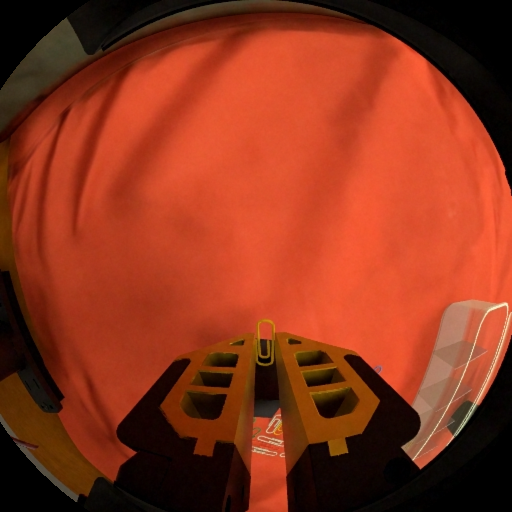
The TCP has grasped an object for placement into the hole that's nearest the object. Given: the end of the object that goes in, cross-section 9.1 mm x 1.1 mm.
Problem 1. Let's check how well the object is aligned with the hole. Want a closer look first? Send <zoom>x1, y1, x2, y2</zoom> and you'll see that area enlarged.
<zoom>210, 320, 310, 420</zoom>
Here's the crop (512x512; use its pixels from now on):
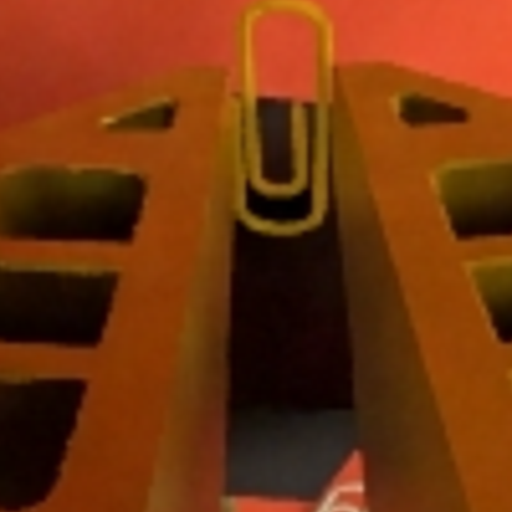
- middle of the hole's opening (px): [249, 205]
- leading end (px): [280, 232]
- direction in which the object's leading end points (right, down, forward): [0.05, 0.88, 0.47]
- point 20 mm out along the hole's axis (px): [287, 89]
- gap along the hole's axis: 0.19 cm
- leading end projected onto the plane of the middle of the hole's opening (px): [276, 241]
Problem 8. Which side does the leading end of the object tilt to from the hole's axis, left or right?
right
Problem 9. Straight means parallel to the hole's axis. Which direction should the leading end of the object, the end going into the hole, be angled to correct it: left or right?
left
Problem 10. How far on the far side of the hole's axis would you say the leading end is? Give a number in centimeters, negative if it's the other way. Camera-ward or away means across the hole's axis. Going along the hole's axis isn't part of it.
-0.34
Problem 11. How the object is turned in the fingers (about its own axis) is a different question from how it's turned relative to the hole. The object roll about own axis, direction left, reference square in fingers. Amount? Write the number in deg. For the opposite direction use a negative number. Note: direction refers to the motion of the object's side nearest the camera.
6
